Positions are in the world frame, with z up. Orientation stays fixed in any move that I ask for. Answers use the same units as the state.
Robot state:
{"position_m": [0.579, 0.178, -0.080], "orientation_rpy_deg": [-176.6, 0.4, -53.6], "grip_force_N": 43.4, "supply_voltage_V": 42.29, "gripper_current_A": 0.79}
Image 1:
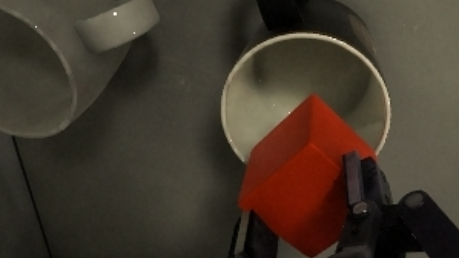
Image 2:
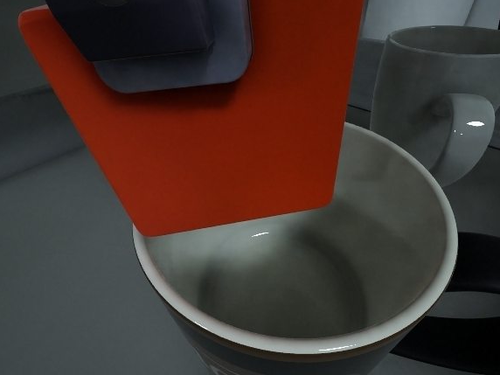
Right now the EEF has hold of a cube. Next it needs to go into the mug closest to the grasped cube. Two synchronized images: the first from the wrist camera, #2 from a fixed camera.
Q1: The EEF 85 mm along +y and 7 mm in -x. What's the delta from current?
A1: [-0.007, 0.085, 0.000]
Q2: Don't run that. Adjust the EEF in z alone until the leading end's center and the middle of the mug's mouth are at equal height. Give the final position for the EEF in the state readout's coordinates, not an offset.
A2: [0.579, 0.178, -0.082]
